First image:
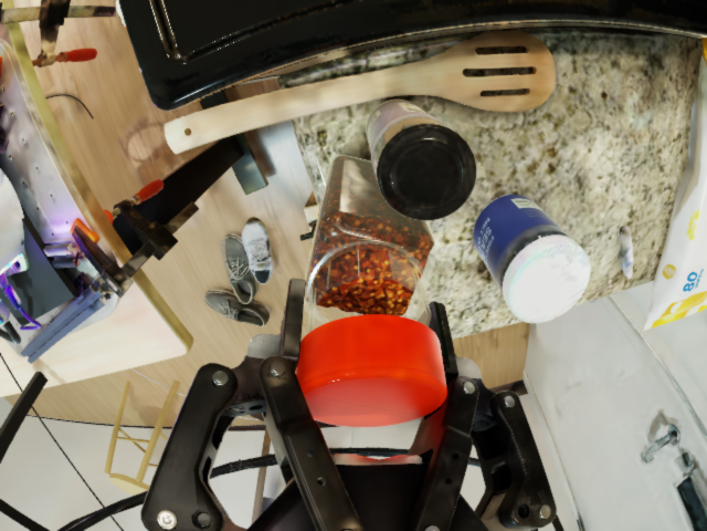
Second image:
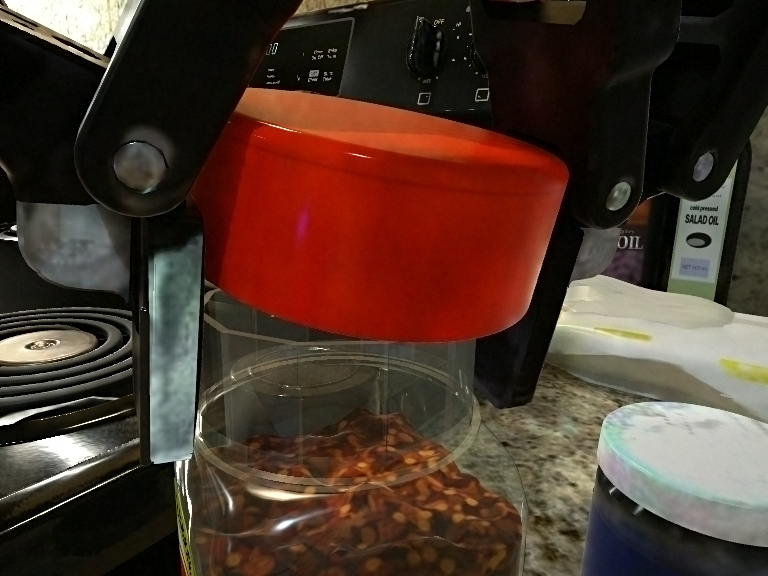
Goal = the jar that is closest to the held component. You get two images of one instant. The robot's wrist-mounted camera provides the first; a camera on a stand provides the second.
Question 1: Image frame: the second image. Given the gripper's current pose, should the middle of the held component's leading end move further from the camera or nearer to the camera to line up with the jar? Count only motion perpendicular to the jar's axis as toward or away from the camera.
Further
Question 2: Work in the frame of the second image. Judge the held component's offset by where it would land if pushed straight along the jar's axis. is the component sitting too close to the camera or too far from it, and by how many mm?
too close to the camera, 6.2 mm
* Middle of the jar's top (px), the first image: (369, 325)
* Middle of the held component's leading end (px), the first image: (369, 354)
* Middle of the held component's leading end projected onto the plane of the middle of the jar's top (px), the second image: (363, 308)
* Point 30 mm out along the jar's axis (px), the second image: (337, 128)
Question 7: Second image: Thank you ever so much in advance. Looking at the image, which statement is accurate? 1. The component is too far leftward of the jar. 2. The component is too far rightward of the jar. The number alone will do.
2
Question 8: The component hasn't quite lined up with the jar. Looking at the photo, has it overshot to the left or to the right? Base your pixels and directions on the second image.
It has overshot to the right.
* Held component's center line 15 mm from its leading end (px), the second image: (380, 169)
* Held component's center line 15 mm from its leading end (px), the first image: (370, 389)
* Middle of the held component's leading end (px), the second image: (363, 257)
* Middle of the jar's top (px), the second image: (337, 299)
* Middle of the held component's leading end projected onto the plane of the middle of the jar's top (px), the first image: (368, 338)
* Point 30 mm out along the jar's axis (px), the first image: (372, 385)
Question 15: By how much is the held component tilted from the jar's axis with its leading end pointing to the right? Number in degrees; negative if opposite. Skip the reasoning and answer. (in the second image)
-9
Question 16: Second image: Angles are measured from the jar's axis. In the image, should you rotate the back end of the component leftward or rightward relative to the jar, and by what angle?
Leftward, 9°
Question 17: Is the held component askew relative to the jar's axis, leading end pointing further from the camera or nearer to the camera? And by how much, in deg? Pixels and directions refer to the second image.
10° further
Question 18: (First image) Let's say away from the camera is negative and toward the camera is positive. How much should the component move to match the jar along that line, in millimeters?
+7.7 mm
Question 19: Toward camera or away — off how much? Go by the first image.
7.7 mm away from the camera.
